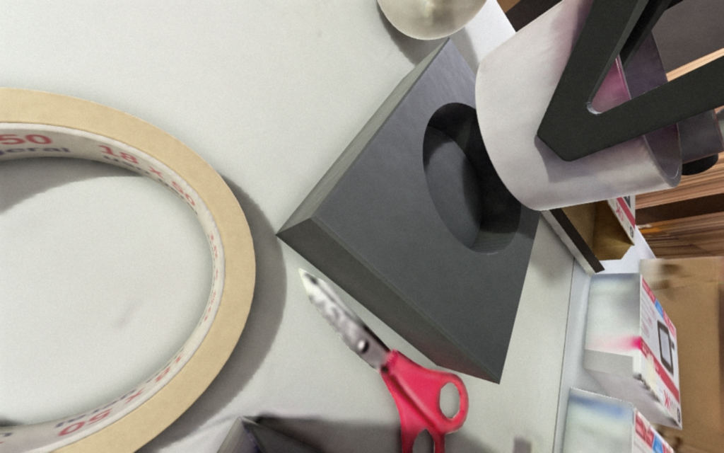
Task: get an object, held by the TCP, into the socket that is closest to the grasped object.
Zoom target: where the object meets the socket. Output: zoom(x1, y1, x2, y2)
zoom(300, 0, 670, 370)
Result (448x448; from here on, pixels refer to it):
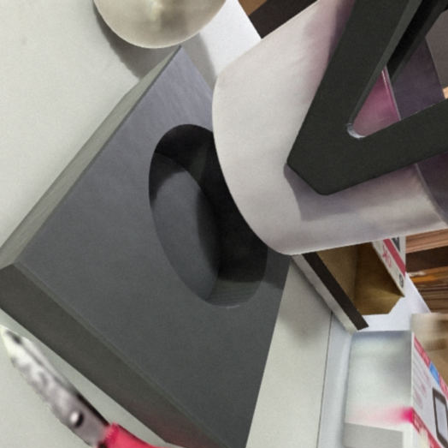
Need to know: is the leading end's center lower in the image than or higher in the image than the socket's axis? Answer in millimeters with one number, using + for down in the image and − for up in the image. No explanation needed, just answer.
-13
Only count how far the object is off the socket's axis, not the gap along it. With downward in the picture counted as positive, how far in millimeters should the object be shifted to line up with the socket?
+13 mm
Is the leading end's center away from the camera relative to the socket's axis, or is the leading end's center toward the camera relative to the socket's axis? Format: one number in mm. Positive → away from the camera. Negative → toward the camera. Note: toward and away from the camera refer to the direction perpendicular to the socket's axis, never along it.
+14
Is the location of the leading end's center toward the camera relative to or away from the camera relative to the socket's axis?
away
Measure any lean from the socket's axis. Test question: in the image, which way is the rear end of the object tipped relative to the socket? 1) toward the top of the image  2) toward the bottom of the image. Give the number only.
2
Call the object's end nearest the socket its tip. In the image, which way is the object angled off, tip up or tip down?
Tip up
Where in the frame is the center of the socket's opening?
(216,213)
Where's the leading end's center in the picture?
(272,157)
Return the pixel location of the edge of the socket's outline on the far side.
(258,195)
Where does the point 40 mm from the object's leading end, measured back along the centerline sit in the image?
(408,101)
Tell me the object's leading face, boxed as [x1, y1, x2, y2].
[211, 59, 318, 254]
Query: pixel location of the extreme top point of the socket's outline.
(183,124)
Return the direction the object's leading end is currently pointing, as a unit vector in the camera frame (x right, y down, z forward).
[-0.55, 0.14, 0.82]
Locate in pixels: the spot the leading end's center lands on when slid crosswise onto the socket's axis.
(268,195)
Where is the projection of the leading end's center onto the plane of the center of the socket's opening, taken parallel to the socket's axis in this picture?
(222,179)
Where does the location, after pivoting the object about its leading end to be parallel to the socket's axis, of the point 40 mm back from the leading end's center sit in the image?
(407,97)
